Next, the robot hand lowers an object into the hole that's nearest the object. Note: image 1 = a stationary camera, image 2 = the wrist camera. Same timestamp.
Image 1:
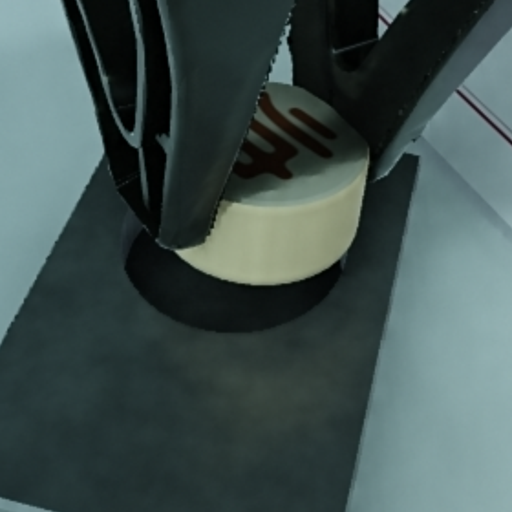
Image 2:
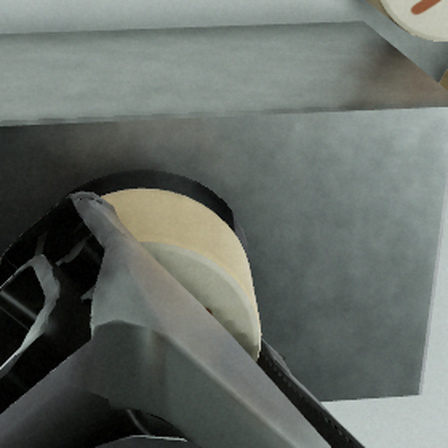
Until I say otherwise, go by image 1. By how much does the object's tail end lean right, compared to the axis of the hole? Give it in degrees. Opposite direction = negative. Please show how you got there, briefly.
Leading end at (258, 216)
10 mm back along its center line: (263, 153)
If it were straight, that would be at (261, 162)
The difference has a component of 2.7 px right
At about 8.51 px/mm, that's 2.7 / 8.51 = 0.3 mm
Its tail end leans asin(0.3 / 10) = 2° that way, so its leading end points left
So: +2
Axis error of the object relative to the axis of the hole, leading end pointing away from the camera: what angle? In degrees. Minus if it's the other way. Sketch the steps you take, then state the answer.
If it were straight, the object would be seen about 39° from end-on
It's seen about 49° from end-on
Its tail end leans 49 - 39 = 10° away from the camera, so its leading end points towards the camera
So: -10
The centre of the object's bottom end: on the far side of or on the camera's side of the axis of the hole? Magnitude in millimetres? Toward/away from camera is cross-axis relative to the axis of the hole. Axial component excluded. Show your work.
Image 1: leading end at (258, 216), hole at (235, 235)
Image 2: leading end at (144, 277), hole at (135, 275)
Let g be the gap along the axis, d the offset away from image 1's camera, and s the offset to the right in image 1
s ≈ 2.8 mm
In image 1 it looks 2.4 mm out along the axis: 0.62 g + 0.79 d - 0.01 s = 2.4
In image 2 it looks 1.0 mm across the axis (right is positive): -1.0 d + 0.02 s = 1.0
Solving: g = 5.1 mm, d = -0.9 mm
So: Camera's side, 0.9 mm
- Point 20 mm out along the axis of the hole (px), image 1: (238, 126)
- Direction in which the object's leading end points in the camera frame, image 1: [-0.11, 0.80, 0.59]
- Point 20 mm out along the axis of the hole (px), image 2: (165, 378)
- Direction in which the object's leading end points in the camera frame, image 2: [0.07, -0.33, 0.94]
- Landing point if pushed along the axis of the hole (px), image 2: (137, 254)
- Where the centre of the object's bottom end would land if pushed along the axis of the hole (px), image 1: (256, 242)
